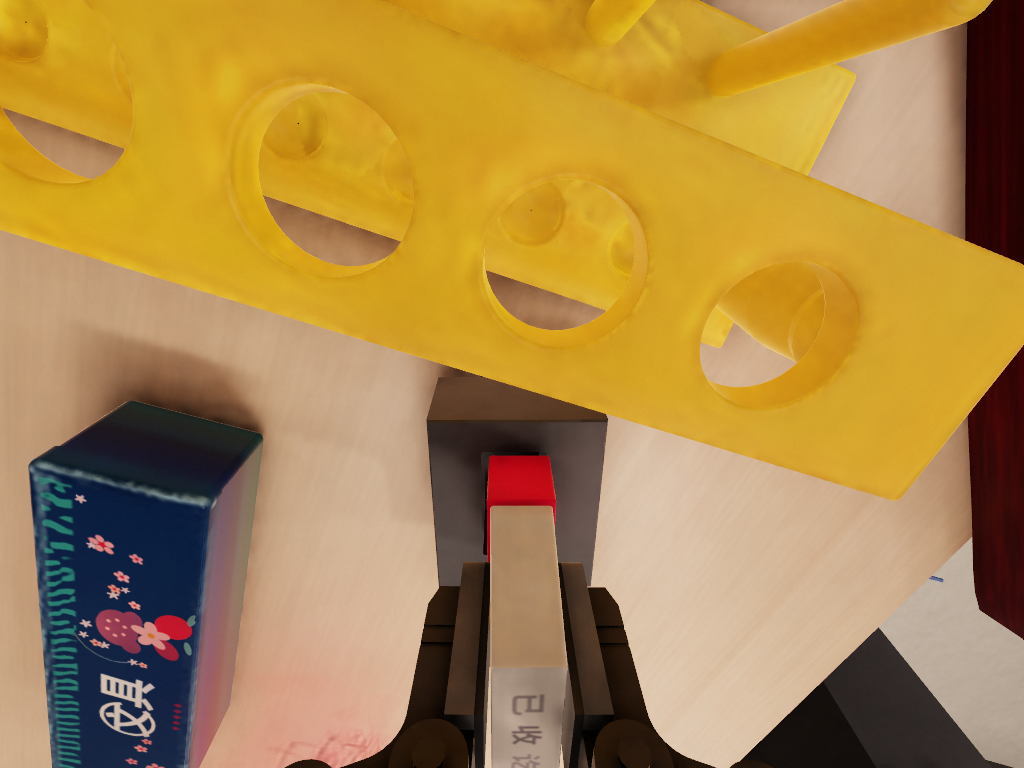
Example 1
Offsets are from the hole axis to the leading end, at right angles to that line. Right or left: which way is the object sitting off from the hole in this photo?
right

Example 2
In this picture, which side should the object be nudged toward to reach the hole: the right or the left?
It should be nudged toward the left.

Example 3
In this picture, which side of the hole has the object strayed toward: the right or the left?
It has strayed toward the right.

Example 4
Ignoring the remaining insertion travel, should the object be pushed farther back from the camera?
Yes.
